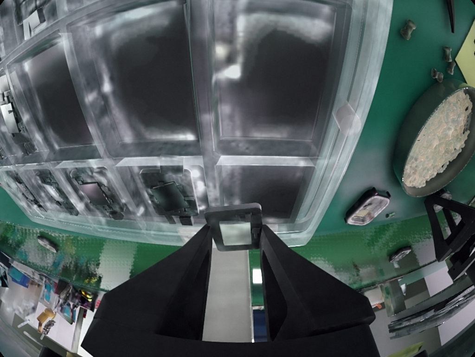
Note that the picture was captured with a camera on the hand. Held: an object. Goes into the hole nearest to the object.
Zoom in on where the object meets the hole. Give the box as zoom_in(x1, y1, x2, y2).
zoom_in(120, 30, 390, 300)
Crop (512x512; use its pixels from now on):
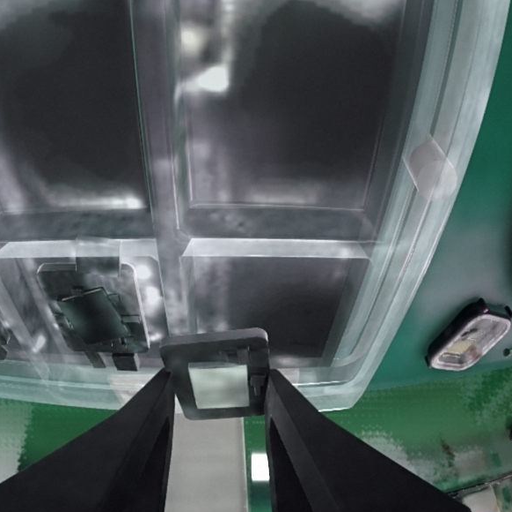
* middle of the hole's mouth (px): (269, 343)
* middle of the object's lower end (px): (221, 376)
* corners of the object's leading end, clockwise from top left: (157, 336), (266, 326), (272, 406), (186, 413)
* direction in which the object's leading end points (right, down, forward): [0.00, -0.62, 0.79]
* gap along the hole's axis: 0.49 cm
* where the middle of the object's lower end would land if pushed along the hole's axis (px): (221, 362)

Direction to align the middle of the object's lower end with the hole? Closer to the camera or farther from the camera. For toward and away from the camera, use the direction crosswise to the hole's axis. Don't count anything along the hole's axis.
closer

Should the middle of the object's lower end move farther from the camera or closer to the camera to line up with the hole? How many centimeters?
0.85 cm closer

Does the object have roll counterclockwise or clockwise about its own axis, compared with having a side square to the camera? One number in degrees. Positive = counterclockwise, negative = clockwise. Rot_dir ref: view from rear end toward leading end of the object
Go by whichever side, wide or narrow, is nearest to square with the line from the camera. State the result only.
8

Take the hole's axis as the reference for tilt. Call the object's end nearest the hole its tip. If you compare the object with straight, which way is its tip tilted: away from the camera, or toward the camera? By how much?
Away from the camera, 6 degrees

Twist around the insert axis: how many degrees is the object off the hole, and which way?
9°, counterclockwise

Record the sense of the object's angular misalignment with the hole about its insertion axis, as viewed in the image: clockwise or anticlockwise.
anticlockwise

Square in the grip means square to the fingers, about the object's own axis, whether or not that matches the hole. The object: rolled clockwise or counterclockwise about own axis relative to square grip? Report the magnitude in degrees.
9° counterclockwise
